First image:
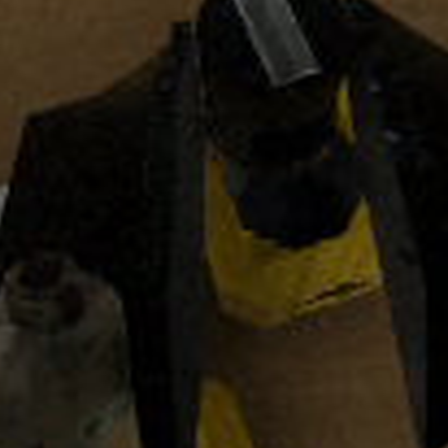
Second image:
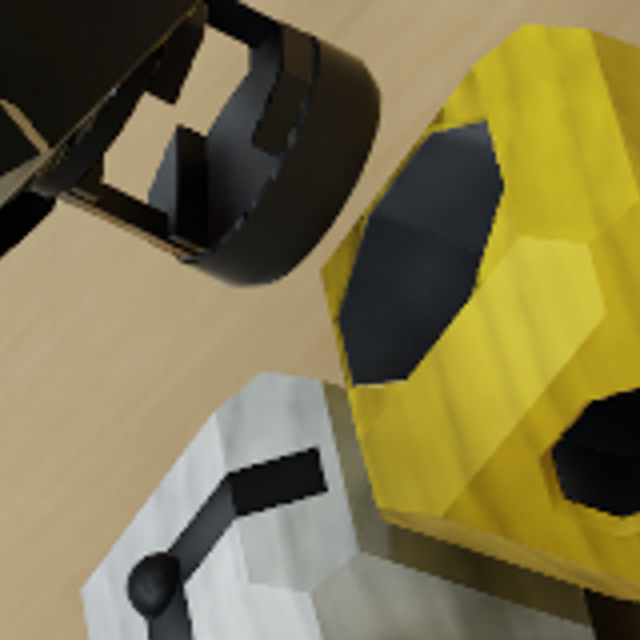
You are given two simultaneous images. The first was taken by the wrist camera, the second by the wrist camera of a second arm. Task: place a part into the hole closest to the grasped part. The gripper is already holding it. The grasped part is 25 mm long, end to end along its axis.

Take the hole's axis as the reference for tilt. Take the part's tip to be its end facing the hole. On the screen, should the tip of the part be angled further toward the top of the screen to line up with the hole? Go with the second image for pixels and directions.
Yes

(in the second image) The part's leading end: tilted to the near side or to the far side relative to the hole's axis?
near side

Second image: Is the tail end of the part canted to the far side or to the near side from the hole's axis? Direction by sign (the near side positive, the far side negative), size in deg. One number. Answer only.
-6

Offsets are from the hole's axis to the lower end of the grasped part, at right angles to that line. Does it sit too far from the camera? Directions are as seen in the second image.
Yes.

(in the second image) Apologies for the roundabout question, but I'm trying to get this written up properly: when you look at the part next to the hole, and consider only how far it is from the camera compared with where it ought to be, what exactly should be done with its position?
Move it closer to the camera

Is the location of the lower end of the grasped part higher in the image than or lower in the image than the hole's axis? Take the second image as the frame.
higher

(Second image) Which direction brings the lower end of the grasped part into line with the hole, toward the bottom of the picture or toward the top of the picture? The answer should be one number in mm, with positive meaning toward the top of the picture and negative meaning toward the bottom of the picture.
-2.1
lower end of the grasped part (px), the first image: [270, 127]
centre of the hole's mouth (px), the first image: [296, 180]
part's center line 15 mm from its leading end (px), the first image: [271, 71]
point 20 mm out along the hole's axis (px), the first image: [302, 135]
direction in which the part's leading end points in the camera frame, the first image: [0.06, 0.50, 0.86]
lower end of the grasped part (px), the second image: [316, 184]
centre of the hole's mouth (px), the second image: [416, 253]
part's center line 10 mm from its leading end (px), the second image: [189, 121]
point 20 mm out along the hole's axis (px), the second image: [152, 162]
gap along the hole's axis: 5.7 mm
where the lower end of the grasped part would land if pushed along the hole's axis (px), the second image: [391, 209]
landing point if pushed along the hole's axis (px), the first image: [269, 140]
